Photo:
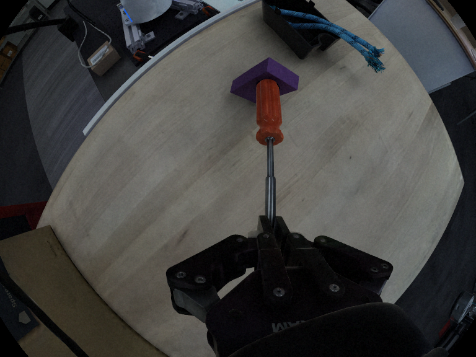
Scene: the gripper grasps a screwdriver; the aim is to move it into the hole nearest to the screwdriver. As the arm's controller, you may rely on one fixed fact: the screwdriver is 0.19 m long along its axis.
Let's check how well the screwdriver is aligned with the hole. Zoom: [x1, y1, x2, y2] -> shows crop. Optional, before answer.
[200, 60, 330, 190]
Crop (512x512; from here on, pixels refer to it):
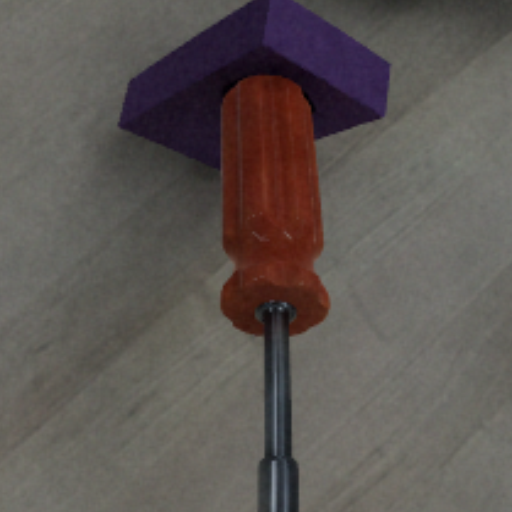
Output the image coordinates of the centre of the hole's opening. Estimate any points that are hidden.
(268, 101)
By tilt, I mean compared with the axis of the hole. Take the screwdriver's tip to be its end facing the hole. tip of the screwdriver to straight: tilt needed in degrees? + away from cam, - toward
-19°
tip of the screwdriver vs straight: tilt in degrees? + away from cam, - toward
+19°
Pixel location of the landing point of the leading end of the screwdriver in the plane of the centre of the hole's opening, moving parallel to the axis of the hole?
(267, 89)
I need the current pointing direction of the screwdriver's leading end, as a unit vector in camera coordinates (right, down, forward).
[0.05, -0.94, 0.34]
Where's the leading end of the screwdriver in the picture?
(265, 100)
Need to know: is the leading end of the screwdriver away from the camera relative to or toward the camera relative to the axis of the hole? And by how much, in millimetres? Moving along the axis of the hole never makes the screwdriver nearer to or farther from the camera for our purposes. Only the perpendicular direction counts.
7.8 mm toward
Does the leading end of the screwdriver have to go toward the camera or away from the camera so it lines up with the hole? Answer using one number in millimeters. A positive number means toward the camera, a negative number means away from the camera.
-7.8
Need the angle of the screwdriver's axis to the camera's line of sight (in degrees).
42
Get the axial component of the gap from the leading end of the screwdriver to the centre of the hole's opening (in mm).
4.2
